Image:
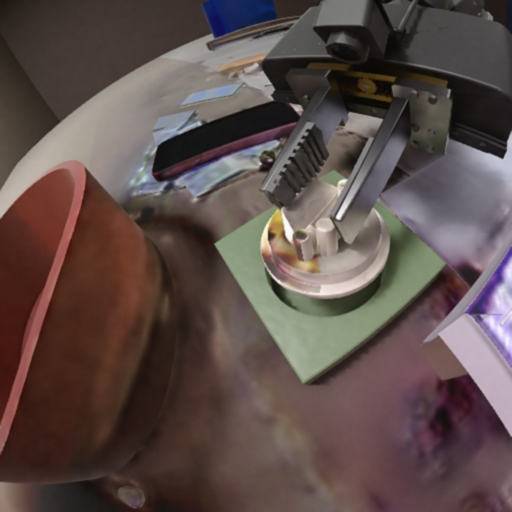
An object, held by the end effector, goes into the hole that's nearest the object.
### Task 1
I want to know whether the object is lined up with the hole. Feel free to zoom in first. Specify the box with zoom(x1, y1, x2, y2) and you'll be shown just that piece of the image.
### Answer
zoom(190, 150, 420, 380)
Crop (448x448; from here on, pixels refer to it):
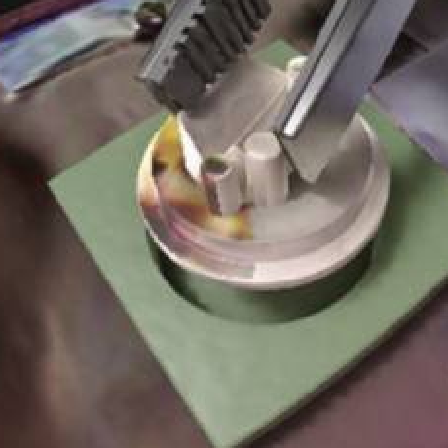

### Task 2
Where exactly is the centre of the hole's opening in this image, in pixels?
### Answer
[263, 208]

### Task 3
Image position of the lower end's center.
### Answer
[263, 177]

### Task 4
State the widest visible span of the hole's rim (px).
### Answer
237

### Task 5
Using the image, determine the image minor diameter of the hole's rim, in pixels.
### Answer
207

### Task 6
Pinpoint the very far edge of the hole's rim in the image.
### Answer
[256, 116]

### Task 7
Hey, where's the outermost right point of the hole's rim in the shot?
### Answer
[380, 200]

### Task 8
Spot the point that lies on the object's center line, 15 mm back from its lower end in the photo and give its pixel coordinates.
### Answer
[259, 139]

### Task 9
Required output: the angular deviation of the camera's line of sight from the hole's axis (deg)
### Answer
31.0

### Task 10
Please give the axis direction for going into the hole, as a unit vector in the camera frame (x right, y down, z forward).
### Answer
[0.26, 0.52, 0.82]

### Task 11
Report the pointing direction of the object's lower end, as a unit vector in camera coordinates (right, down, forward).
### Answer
[0.26, 0.58, 0.77]

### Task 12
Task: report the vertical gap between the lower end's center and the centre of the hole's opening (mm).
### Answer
14.5

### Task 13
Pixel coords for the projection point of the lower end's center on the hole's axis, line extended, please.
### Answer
[261, 180]

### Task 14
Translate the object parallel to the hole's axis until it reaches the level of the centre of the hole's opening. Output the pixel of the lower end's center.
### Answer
[264, 205]

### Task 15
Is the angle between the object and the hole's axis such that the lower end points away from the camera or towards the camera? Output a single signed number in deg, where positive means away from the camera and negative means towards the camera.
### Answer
-4.4

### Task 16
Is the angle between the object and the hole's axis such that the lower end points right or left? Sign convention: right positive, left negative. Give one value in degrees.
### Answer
0.7

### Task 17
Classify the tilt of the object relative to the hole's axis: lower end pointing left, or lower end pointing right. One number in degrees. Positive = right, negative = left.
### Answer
0.7
